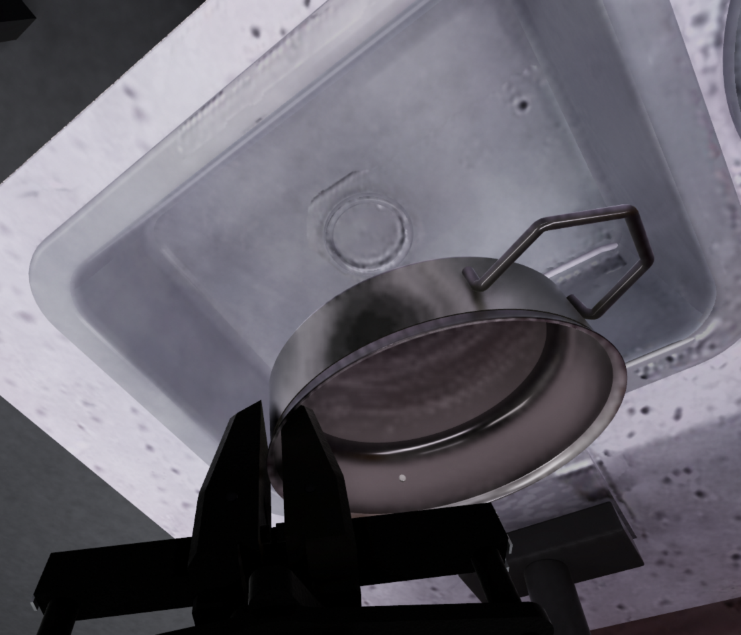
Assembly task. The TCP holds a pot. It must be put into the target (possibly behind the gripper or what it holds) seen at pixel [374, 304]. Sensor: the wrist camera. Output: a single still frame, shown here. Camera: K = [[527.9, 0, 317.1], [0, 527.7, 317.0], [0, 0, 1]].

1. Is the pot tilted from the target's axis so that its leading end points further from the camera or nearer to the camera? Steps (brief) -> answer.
Leading end at (417, 369)
20 mm back along its center line: (436, 421)
If it were straight, that would be at (422, 412)
The difference has a component of 12.6 px further from the camera
At about 2.58 px/mm, that's 12.6 / 2.58 = 4.9 mm
Its tail end leans asin(4.9 / 20) = 14° that way, so its leading end points nearer to the camera
So: nearer

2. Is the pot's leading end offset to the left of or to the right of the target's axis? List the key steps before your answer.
Leading end at (417, 369), target at (374, 304)
Gap along the axis ≈ 43.7 mm
Pushed straight in, it lands at (409, 299)
Its miss has a component of 35.0 px to the right
Scale that way ≈ 2.59 px/mm
Offset = 35.0 / 2.59 = 13.5 mm
So: right

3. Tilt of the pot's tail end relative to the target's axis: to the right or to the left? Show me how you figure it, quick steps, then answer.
Leading end at (417, 369)
20 mm back along its center line: (436, 421)
If it were straight, that would be at (422, 412)
The difference has a component of 14.7 px to the right
At about 3.53 px/mm, that's 14.7 / 3.53 = 4.2 mm
Its tail end leans asin(4.2 / 20) = 12° that way, so its leading end points to the left
So: right

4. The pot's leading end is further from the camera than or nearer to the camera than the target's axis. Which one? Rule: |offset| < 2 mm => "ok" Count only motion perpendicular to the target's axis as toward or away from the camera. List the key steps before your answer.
Leading end at (417, 369), target at (374, 304)
Gap along the axis ≈ 43.7 mm
Pushed straight in, it lands at (409, 299)
Its miss has a component of 3.2 px nearer to the camera
Scale that way ≈ 2.21 px/mm
Offset = 3.2 / 2.21 = 1.4 mm
So: ok
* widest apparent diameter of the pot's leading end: 302 px
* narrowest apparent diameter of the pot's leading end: 178 px
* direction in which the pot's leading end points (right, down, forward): [-0.15, -0.70, 0.70]
